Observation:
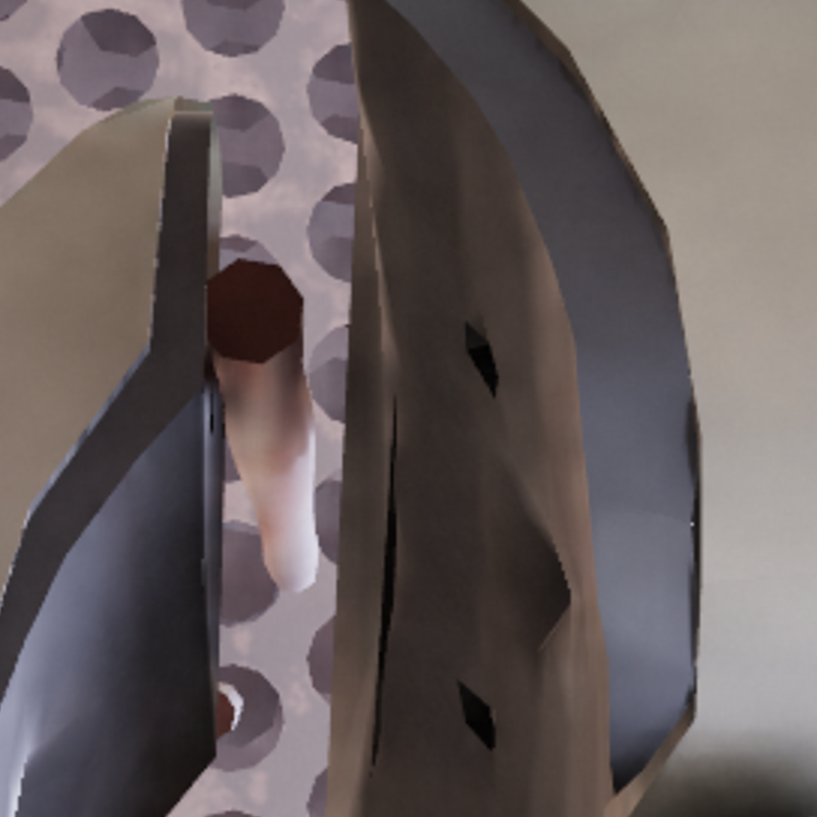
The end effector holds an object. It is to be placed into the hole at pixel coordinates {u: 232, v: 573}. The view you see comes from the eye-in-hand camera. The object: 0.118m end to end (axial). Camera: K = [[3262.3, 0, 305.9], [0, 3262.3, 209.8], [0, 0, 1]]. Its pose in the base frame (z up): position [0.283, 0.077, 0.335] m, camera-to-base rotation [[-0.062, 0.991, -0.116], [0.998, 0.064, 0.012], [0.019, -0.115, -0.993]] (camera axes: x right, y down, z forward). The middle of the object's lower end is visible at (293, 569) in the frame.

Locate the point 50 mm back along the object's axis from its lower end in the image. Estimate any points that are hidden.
(282, 501)
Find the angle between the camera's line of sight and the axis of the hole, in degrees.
0 degrees
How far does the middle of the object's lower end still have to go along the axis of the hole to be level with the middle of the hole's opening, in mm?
Can't tell exactly from nearly end-on: about 9 to 35 mm. A look from the side would settle it.
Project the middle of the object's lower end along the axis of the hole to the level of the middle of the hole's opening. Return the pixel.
(288, 570)
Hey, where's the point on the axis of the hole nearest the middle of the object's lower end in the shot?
(231, 572)
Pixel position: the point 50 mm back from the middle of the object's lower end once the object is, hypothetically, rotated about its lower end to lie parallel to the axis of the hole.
(308, 564)
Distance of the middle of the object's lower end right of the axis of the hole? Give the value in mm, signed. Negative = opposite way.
4
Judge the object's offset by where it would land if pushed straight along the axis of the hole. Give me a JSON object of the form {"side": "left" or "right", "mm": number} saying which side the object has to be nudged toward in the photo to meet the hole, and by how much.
{"side": "left", "mm": 4}
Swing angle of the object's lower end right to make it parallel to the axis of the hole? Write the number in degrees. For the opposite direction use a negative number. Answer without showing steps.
-2
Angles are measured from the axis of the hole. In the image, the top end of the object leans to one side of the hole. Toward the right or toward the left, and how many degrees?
Toward the left, 2°
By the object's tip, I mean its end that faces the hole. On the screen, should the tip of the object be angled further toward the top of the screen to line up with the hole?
Yes
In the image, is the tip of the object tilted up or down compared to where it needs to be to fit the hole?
down
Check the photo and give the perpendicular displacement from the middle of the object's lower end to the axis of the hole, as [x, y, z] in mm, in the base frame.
[0.5, -4.3, 0.0]
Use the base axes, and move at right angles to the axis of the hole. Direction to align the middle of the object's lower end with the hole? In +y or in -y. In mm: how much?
-y, 4 mm
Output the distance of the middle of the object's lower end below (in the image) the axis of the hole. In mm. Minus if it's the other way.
0
